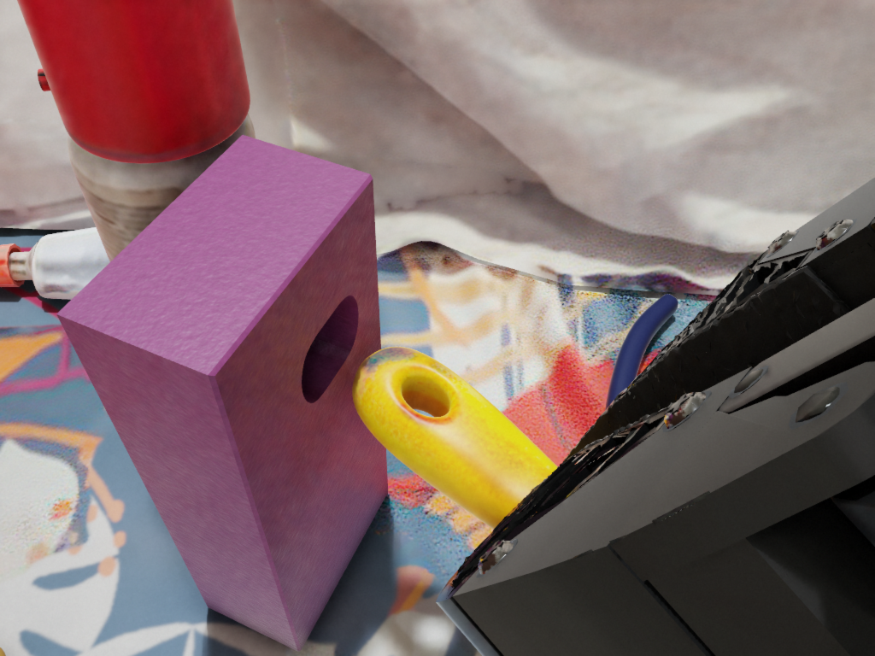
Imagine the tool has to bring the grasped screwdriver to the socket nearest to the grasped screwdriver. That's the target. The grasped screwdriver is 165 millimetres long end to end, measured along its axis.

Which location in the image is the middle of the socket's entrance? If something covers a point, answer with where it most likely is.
[331, 349]
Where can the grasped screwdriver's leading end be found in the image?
[363, 363]
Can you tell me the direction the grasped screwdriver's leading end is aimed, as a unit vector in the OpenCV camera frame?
[-0.74, -0.57, 0.36]
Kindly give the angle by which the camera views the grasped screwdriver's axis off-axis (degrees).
66.0°
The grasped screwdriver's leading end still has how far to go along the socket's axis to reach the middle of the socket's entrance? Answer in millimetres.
2 mm
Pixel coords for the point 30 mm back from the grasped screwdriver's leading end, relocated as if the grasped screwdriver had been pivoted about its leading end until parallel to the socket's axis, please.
[506, 417]
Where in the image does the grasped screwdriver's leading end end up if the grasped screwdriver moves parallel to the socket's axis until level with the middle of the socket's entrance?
[354, 360]
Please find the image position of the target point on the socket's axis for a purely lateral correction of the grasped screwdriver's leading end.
[341, 352]
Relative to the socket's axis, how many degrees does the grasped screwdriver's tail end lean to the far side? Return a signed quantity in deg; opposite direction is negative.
-6.6
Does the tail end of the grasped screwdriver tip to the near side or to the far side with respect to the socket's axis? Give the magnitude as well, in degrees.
near side, 6.6°
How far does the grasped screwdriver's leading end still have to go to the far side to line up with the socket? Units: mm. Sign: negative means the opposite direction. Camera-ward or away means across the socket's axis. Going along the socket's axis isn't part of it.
-14
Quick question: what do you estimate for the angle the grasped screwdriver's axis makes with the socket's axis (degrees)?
18.4°
